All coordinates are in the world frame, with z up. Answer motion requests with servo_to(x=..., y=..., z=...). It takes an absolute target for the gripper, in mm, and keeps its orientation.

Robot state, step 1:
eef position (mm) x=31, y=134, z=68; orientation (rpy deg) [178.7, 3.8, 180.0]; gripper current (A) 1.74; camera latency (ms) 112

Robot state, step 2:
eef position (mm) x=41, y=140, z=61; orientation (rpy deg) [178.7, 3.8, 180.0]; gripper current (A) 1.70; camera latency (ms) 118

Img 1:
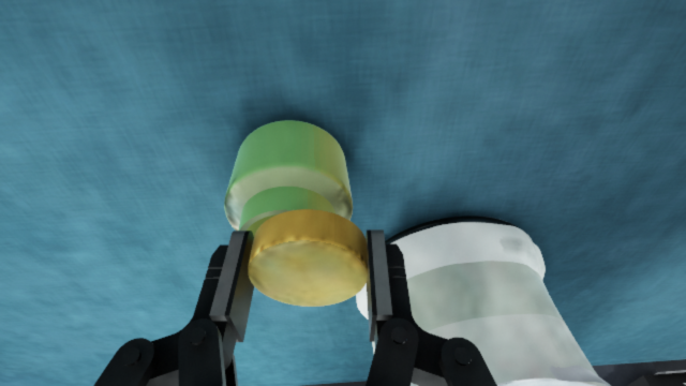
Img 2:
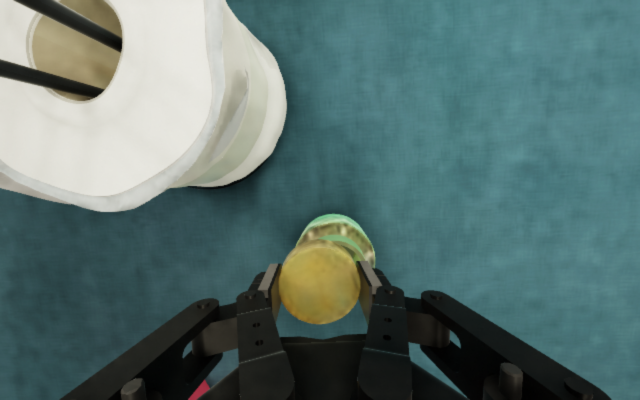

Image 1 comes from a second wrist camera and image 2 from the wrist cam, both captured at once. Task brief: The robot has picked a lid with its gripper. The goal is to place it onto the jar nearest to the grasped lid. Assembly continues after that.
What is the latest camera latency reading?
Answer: 118 ms

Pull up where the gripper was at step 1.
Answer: x=31, y=134, z=68
